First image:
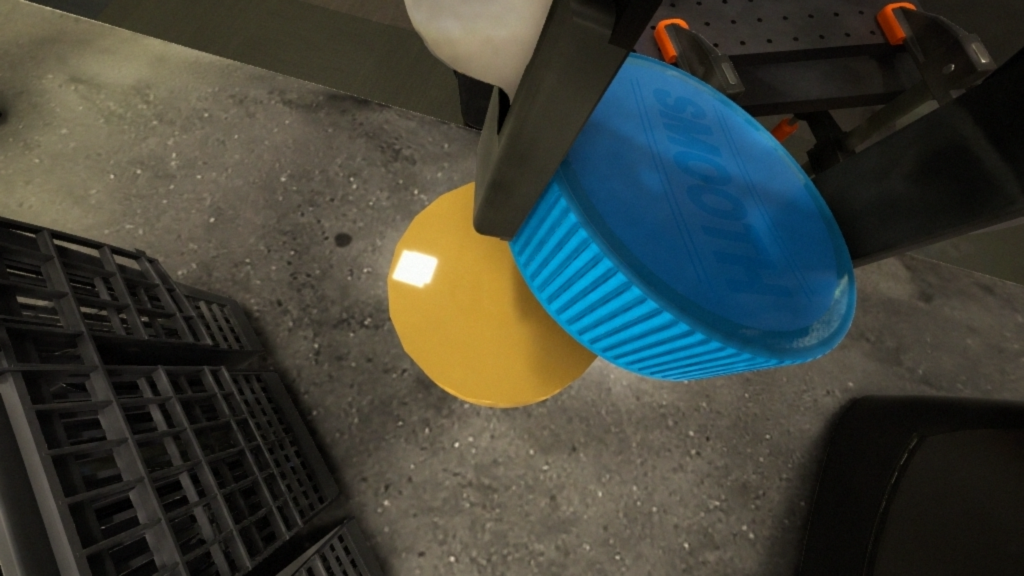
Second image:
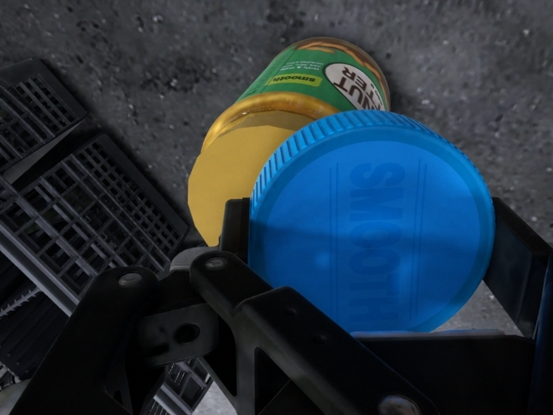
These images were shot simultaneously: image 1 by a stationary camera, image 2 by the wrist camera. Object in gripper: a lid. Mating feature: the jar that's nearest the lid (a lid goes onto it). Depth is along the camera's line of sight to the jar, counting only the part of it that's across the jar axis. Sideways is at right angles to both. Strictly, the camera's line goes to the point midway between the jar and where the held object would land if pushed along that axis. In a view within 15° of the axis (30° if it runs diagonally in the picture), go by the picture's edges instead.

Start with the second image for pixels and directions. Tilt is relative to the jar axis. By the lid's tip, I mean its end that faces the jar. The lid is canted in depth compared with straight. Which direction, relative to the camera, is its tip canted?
Away from the camera

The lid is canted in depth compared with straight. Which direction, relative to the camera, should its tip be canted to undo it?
Toward the camera

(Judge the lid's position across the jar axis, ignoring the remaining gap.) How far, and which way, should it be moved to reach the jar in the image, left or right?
29.3 mm left

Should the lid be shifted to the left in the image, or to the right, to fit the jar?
It should be shifted to the left.

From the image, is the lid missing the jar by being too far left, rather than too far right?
No

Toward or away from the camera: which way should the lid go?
Away from the camera

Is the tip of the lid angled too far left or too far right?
Too far left
